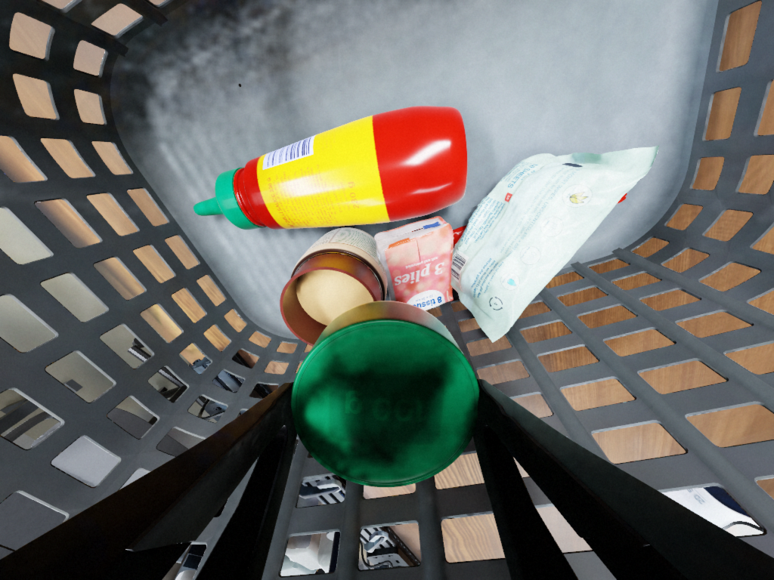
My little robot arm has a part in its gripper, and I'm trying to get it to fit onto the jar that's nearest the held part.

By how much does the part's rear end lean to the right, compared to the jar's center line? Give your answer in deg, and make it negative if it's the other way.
-2
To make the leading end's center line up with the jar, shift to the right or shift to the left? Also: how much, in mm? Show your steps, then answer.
Leading end at (385, 373), jar at (329, 312)
Gap along the axis ≈ 43.1 mm
Pushed straight on, it lands at (387, 319)
Its miss has a component of 57.8 px to the right
Scale that way ≈ 1.68 px/mm
Offset = 57.8 / 1.68 = 34.4 mm
Answer: Left, 34.4 mm
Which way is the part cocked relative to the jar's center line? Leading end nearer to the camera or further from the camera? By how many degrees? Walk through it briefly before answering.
If it were straight, the part would be seen about 46° from end-on
It's seen about 30° from end-on
Its rear end leans 46 - 30 = 16° nearer to the camera, so its leading end points further from the camera
Answer: Further, 16°
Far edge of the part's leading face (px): (369, 437)
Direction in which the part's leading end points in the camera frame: [0.00, -0.20, 0.98]
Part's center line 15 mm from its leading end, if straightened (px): (385, 403)
